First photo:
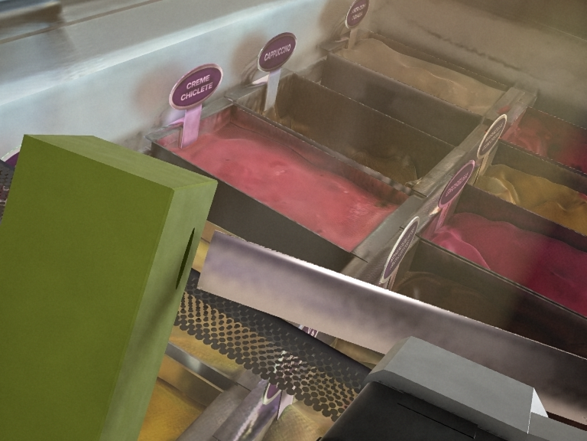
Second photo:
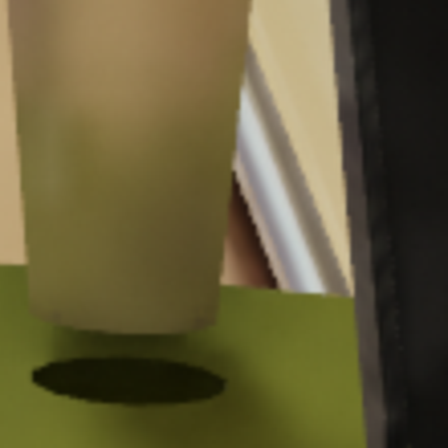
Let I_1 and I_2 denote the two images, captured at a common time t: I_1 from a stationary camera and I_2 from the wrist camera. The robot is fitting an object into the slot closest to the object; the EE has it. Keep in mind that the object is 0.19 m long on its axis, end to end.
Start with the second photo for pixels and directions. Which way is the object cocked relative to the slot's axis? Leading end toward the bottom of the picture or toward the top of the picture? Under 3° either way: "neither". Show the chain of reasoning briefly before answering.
Leading end at (123, 315)
50 mm back along its center line: (126, 108)
If it were straight, that would be at (122, 184)
The difference has a component of 77.3 px toward the top of the picture
At about 14.77 px/mm, that's 77.3 / 14.77 = 5.2 mm
Its rear end leans asin(5.2 / 50) = 6° that way, so its leading end points toward the bottom of the picture
Answer: down
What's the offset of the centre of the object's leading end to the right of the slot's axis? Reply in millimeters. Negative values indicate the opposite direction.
-0.2
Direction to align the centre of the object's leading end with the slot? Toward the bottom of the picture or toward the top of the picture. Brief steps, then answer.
Leading end at (123, 315), slot at (128, 380)
Gap along the axis ≈ 4.0 mm
Pushed straight in, it lands at (123, 323)
Its miss has a component of 57.6 px toward the top of the picture
Scale that way ≈ 12.63 px/mm
Offset = 57.6 / 12.63 = 4.6 mm
Answer: down
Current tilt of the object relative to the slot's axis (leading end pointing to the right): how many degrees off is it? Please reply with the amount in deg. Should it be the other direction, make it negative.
-1
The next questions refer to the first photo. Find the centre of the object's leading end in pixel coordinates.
(205, 259)
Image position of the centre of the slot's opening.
(185, 259)
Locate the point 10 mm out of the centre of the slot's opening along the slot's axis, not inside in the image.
(221, 272)
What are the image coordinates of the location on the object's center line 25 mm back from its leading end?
(297, 291)
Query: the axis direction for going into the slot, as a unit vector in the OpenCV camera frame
[-0.93, -0.34, 0.14]
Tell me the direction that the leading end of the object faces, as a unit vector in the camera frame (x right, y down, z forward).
[-0.94, -0.33, 0.04]
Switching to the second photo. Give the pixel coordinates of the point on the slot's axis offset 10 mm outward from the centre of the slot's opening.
(128, 361)
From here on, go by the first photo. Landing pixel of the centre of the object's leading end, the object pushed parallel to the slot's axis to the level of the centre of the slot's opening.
(191, 253)
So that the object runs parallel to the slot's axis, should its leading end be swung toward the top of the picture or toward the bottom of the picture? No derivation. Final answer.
up
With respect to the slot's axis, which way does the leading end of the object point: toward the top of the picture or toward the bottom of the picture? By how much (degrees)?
2° down
